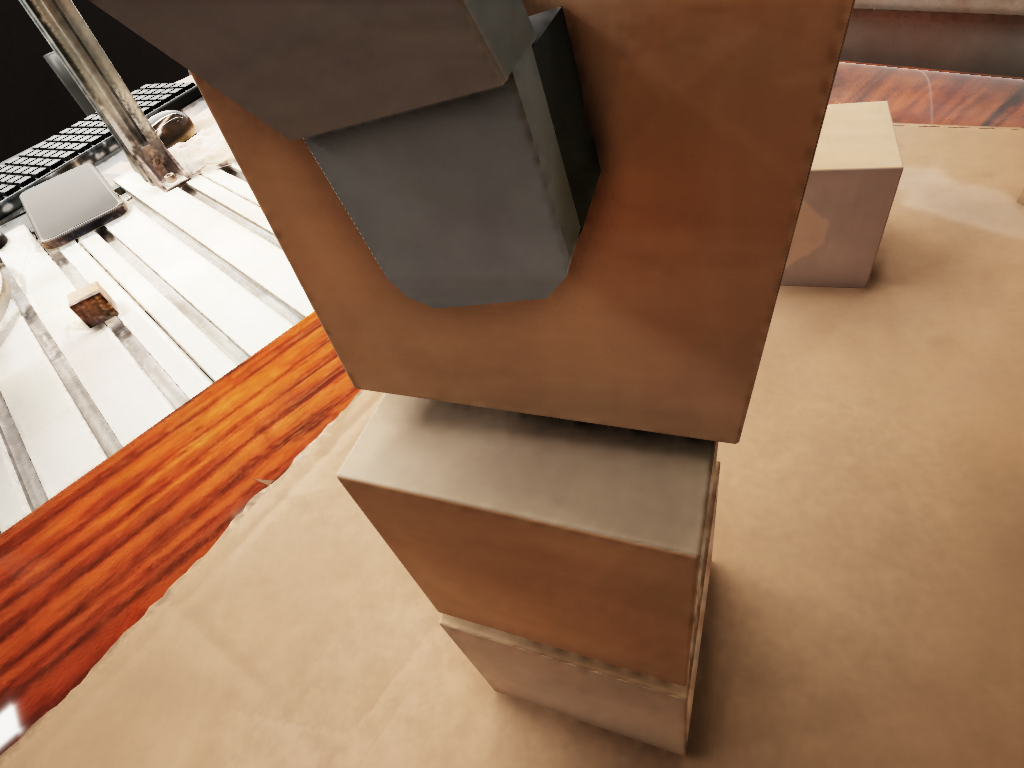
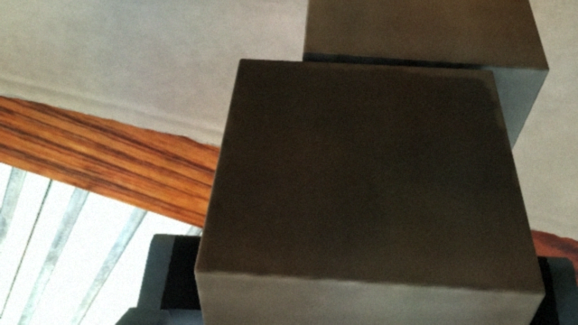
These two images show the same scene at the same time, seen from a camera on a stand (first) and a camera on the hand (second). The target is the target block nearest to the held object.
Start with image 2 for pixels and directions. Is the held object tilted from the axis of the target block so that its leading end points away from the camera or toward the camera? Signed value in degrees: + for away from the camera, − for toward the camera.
4

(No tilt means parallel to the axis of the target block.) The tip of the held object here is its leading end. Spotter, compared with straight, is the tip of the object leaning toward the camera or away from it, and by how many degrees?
Away from the camera, 4°

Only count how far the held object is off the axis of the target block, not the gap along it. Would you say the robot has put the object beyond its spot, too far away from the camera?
No

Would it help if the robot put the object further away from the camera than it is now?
Yes

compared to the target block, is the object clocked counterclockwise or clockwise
counterclockwise

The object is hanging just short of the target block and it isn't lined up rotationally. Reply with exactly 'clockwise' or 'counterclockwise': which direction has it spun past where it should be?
counterclockwise

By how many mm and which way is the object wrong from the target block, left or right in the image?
12.9 mm left

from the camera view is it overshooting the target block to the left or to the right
to the left
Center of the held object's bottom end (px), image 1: (568, 293)
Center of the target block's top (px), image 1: (548, 370)
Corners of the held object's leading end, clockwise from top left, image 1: (467, 202), (750, 212), (738, 446), (353, 390)
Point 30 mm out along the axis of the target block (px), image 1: (516, 225)
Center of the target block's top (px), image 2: (403, 145)
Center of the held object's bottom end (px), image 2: (355, 157)
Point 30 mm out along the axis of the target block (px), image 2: (409, 237)
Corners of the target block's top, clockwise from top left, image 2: (300, 50), (551, 69), (483, 217), (290, 202)
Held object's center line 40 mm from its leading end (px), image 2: (354, 286)
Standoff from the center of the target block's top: 6.6 mm
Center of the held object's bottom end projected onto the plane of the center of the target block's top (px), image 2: (355, 138)
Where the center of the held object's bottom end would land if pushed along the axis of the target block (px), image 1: (573, 320)

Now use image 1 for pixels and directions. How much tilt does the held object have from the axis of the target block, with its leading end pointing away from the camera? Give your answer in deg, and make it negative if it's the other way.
1

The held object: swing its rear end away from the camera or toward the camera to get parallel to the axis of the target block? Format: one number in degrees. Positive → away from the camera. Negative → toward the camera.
1
